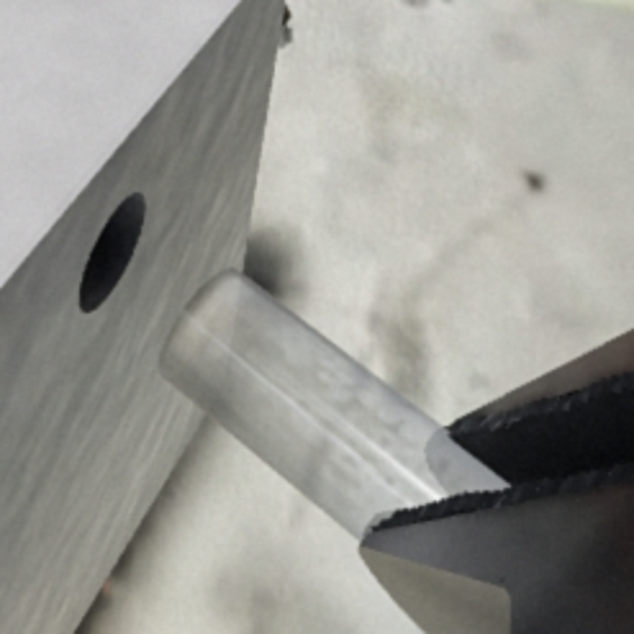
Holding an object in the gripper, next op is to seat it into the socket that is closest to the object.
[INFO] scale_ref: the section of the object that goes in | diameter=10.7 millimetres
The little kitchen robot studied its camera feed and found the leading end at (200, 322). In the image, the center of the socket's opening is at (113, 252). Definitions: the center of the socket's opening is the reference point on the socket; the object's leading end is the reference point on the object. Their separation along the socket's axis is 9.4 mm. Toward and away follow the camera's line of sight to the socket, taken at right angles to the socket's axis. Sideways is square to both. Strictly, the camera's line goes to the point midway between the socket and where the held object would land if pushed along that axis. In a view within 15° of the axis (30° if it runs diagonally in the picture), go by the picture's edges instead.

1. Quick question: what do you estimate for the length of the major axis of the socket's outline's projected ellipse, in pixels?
133
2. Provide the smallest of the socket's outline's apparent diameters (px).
39
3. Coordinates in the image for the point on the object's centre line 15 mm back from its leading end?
(356, 446)
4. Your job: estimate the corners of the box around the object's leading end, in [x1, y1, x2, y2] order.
[157, 268, 240, 377]
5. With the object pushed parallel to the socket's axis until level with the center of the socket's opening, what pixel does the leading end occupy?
(103, 269)
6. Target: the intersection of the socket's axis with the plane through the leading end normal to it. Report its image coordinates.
(209, 304)
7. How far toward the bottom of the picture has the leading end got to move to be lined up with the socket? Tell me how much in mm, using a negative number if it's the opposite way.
-1.7
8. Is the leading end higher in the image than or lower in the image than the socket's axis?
lower
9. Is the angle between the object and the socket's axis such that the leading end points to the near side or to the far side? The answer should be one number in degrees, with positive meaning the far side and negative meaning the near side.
+6
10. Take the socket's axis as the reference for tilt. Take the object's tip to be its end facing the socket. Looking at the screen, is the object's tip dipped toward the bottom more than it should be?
No
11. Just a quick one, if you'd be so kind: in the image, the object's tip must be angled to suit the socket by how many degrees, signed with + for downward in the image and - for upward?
+10°
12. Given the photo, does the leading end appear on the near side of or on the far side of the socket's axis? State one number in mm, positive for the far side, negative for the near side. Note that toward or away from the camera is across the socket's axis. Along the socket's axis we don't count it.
-0.4
